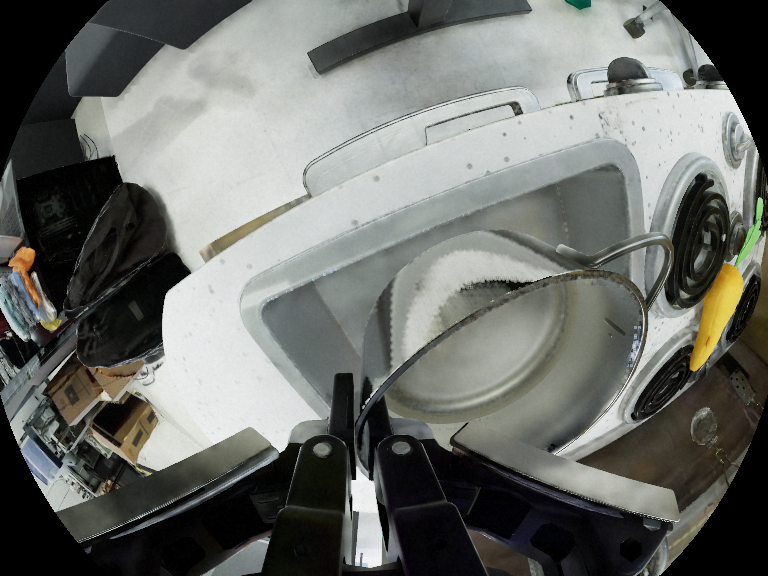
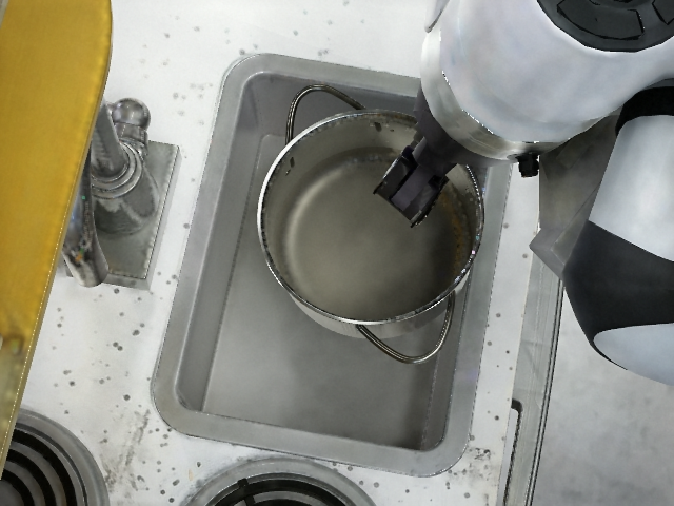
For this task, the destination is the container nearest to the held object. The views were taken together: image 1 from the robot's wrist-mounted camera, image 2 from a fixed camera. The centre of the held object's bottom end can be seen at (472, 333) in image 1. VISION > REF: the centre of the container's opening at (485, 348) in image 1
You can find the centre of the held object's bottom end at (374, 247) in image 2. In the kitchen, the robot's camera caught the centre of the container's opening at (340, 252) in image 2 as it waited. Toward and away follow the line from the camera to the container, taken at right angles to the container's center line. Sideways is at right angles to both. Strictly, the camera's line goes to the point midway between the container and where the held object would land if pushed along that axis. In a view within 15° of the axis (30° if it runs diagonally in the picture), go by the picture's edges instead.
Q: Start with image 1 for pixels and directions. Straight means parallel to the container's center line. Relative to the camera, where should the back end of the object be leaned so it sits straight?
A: Toward the camera
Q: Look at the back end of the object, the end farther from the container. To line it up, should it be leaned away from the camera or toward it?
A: Toward it
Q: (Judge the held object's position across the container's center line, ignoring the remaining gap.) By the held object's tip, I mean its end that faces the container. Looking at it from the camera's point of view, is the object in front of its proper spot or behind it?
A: front
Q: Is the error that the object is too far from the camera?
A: No
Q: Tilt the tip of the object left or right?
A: Right
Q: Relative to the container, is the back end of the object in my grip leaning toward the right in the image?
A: Yes
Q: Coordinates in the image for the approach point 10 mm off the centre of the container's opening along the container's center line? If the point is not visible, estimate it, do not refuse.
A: (489, 359)
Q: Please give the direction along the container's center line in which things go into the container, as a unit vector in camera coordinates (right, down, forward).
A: [0.02, -0.45, 0.89]
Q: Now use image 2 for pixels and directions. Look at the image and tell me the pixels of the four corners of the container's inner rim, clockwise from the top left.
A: (248, 68), (497, 110), (441, 455), (171, 406)
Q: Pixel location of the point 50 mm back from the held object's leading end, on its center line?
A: (370, 221)
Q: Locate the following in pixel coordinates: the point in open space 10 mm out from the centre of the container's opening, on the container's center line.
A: (341, 246)
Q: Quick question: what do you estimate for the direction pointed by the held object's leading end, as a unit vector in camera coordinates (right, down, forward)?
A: [0.06, 0.29, 0.95]
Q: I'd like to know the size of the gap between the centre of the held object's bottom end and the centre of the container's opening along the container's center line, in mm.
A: 6.6 mm
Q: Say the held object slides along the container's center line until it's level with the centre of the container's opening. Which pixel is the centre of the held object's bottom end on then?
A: (374, 251)
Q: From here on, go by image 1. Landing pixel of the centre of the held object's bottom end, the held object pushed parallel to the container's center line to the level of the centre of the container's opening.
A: (469, 326)
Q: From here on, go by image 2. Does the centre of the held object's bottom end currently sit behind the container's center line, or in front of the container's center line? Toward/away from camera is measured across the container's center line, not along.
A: behind
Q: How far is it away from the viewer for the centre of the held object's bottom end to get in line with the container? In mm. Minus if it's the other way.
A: -2.7
